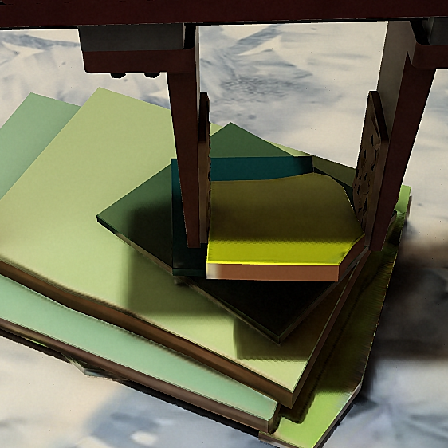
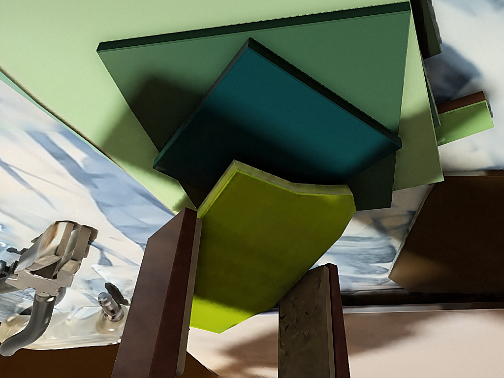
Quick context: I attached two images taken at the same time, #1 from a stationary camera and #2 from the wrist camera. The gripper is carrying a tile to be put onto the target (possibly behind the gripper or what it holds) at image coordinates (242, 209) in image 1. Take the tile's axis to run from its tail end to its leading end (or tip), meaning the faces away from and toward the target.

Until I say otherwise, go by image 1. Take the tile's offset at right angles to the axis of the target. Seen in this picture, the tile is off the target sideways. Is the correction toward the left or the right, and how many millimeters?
Toward the left, 12.3 mm

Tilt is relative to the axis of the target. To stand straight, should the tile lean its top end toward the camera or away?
toward

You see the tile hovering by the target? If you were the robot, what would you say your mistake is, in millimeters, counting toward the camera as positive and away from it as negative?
+22.8 mm

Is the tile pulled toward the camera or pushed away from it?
pulled
